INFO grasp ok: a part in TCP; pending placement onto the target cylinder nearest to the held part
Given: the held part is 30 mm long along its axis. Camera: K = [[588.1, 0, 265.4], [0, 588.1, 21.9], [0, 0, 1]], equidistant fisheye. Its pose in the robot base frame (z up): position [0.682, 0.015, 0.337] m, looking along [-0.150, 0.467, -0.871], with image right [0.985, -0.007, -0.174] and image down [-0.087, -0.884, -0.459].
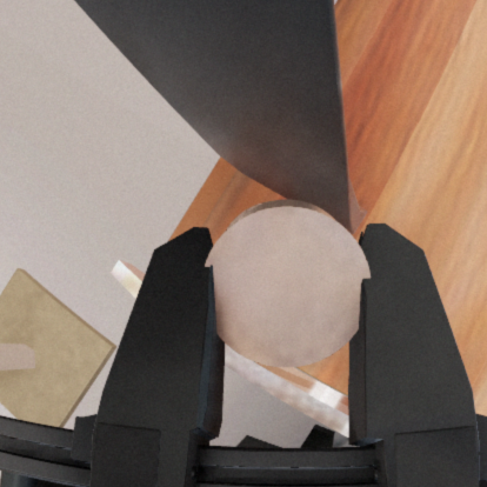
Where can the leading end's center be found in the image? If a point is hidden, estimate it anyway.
(286, 263)
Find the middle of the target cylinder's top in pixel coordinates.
(275, 257)
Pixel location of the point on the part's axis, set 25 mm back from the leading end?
(286, 283)
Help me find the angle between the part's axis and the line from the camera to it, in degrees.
9°
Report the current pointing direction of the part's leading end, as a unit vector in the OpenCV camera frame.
[0.03, 0.26, 0.97]
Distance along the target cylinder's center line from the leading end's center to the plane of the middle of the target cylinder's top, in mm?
Can't tell exactly from nearly end-on: probably 7 to 23 mm. A side view would help.
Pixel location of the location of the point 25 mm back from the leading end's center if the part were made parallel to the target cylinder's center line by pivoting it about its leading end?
(266, 253)
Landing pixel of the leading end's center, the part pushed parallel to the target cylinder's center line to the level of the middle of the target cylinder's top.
(295, 268)
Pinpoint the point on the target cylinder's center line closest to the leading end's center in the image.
(263, 252)
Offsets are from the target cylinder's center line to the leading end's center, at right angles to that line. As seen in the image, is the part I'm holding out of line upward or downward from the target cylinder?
downward
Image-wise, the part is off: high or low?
Low
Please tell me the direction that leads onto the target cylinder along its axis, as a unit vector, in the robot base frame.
[0.00, 0.00, -1.00]
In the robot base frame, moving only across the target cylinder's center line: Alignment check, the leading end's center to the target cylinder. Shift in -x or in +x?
-x
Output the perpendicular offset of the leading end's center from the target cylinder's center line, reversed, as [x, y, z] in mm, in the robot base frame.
[-4.9, 2.7, 0.0]
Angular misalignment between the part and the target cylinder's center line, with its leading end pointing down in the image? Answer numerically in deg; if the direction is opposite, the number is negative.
-13
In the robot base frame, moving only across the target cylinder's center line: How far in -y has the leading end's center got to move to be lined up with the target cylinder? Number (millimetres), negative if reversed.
-3
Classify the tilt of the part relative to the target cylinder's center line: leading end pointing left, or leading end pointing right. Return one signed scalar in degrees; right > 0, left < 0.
-8
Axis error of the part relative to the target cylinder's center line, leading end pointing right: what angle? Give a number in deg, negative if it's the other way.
-8
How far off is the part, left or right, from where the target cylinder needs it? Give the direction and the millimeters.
5 mm right
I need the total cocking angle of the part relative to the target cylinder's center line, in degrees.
15°
